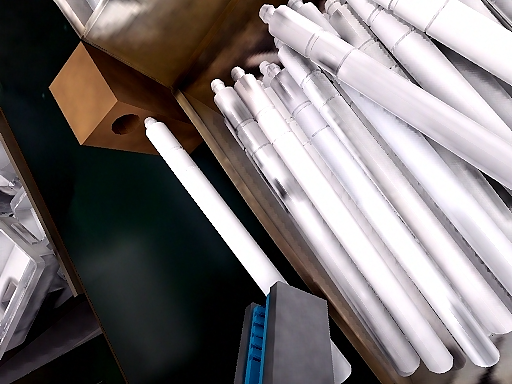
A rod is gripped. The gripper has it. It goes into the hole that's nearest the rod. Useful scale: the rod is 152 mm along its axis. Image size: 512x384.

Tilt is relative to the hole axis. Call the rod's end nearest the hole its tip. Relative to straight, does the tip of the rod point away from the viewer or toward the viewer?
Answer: away
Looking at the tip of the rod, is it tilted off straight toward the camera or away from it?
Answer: Away
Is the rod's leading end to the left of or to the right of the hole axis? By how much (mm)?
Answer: Right, 11.1 mm
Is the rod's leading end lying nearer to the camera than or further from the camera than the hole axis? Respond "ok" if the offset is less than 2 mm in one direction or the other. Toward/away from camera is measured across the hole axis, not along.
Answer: Further
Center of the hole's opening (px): (126, 124)
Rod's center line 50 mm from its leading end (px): (197, 184)
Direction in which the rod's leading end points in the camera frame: [-0.61, -0.72, 0.34]
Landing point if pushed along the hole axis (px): (147, 118)
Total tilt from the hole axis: 9°
